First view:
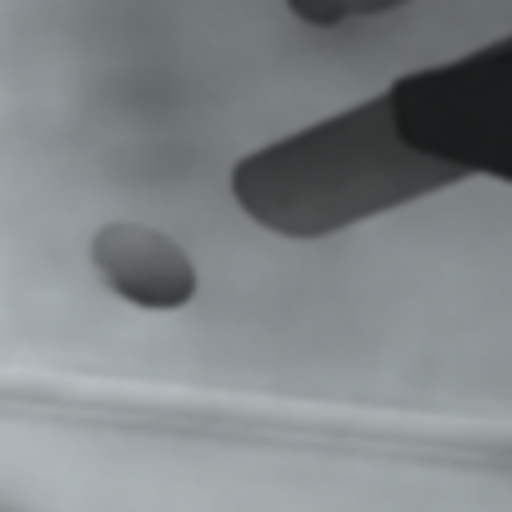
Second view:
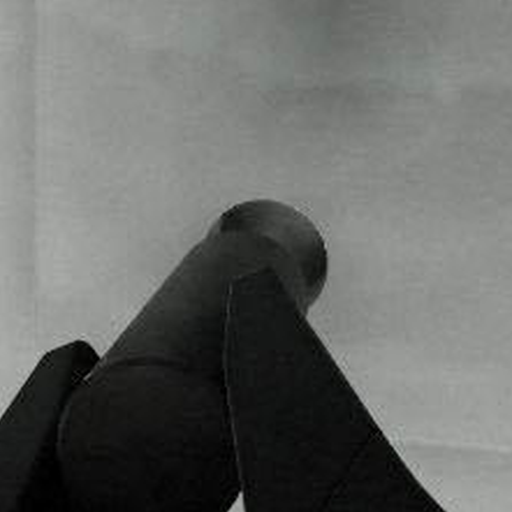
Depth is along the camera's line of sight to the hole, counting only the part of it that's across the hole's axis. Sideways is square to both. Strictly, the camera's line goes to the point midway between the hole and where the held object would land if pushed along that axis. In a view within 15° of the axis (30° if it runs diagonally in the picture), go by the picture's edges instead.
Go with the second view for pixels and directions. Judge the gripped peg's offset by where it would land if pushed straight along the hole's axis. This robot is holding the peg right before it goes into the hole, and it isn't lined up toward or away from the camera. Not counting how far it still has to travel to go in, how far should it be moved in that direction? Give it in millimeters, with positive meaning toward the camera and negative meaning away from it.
-2.3 mm
